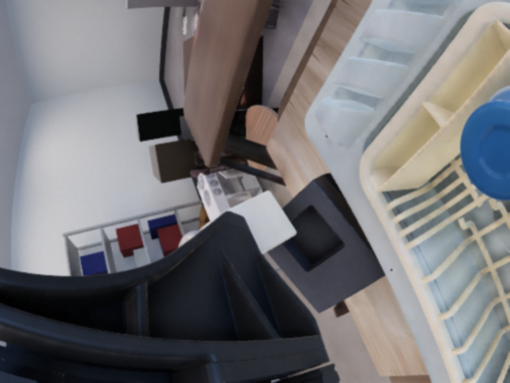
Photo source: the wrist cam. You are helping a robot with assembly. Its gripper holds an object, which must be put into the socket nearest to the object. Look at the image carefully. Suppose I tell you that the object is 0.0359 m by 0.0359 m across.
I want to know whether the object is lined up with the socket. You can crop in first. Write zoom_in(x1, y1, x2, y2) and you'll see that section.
zoom_in(130, 80, 360, 310)
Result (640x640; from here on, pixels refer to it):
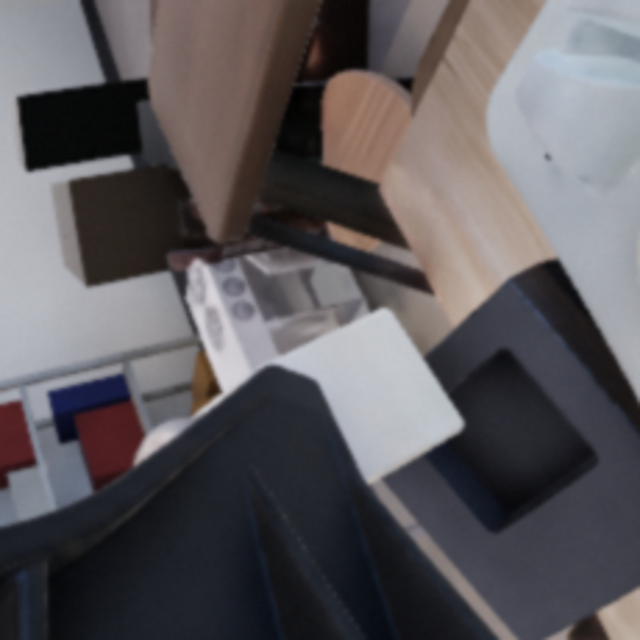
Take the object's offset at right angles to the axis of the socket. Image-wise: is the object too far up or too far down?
Too far up
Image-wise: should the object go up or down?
Down
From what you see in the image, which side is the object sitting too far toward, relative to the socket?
The left
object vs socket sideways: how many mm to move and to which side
27.7 mm, right
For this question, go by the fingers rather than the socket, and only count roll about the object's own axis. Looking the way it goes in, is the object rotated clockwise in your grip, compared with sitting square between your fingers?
Yes
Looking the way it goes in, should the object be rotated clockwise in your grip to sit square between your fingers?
No
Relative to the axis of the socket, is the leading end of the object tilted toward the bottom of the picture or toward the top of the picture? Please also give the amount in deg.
down, 3°
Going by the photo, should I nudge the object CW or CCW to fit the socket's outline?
Nudge it 7° CCW.
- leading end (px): [376, 399]
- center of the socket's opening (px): [498, 445]
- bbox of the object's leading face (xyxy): [293, 303, 468, 487]
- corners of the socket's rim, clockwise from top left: [402, 429], [503, 343], [602, 461], [492, 537]
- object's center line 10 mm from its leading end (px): [357, 409]
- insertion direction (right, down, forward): [0.49, -0.19, 0.85]
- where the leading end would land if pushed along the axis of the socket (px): [406, 379]
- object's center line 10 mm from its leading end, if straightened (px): [357, 411]
